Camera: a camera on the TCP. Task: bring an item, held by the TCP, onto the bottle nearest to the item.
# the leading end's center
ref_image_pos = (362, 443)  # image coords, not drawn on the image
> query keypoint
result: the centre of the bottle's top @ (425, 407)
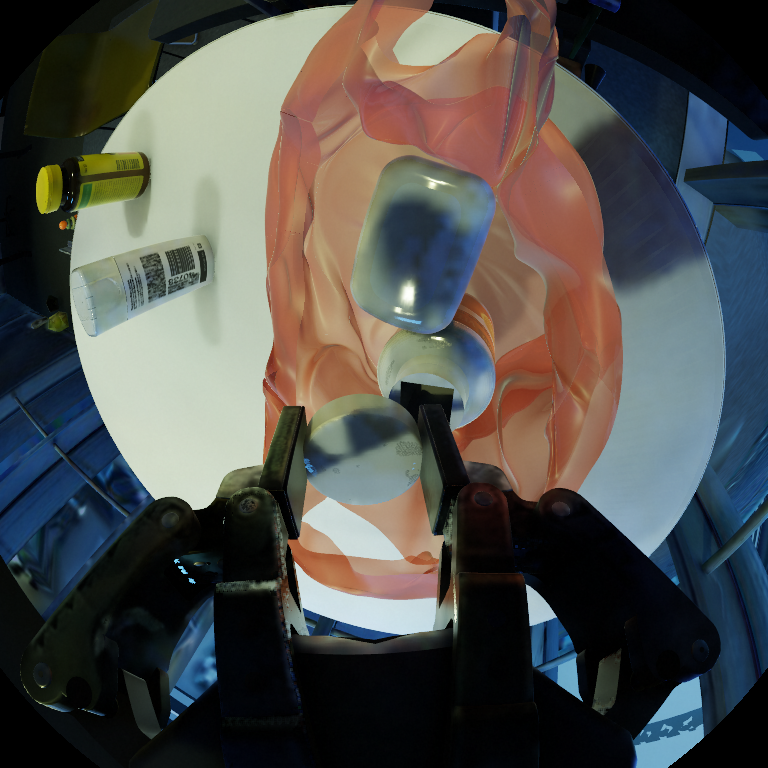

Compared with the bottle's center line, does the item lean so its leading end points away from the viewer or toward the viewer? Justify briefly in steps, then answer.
Leading end at (362, 443)
10 mm back along its center line: (363, 463)
If it were straight, that would be at (351, 462)
The difference has a component of 3.0 px toward the viewer
At about 2.07 px/mm, that's 3.0 / 2.07 = 1.4 mm
Its rear end leans asin(1.4 / 10) = 8° that way, so its leading end points away from the viewer
So: Away

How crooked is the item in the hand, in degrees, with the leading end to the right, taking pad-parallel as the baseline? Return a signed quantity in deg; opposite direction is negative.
0

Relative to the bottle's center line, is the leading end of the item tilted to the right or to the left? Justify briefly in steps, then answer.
Leading end at (362, 443)
10 mm back along its center line: (363, 463)
If it were straight, that would be at (351, 462)
The difference has a component of 10.4 px to the right
At about 3.13 px/mm, that's 10.4 / 3.13 = 3.3 mm
Its rear end leans asin(3.3 / 10) = 19° that way, so its leading end points to the left
So: Left
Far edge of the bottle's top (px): (412, 434)
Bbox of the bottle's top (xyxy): [388, 372, 464, 438]
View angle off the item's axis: 38°
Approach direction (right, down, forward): [0.29, -0.48, 0.83]
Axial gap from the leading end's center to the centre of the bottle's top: 28.5 mm
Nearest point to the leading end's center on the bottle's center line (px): (409, 453)
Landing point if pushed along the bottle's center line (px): (386, 400)
